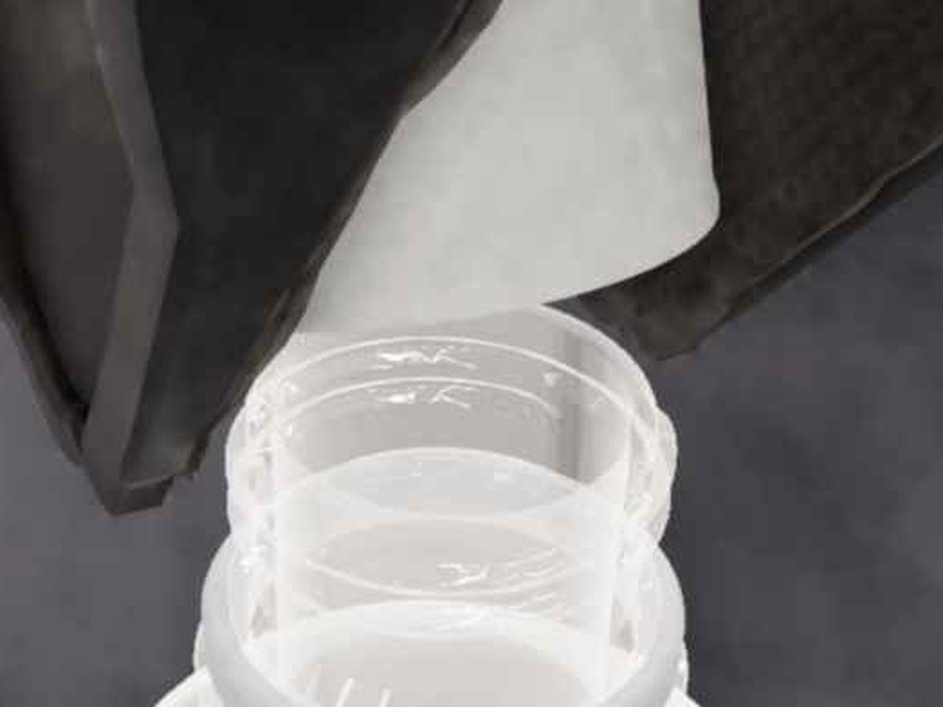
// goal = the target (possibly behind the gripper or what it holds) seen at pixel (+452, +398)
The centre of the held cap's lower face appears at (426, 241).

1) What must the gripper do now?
Swing the held cap's upper end 9.5 degrees right and 17.3 degrees towards the camera, pivoting on its lower end. Shift the held cap 2 mm right and 5 mm away from the camera. Then push it straight on.
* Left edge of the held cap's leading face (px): (139, 277)
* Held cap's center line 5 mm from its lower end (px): (413, 146)
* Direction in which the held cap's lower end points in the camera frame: [0.12, 0.88, 0.46]
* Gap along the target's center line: 14 mm
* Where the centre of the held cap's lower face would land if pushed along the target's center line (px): (421, 449)
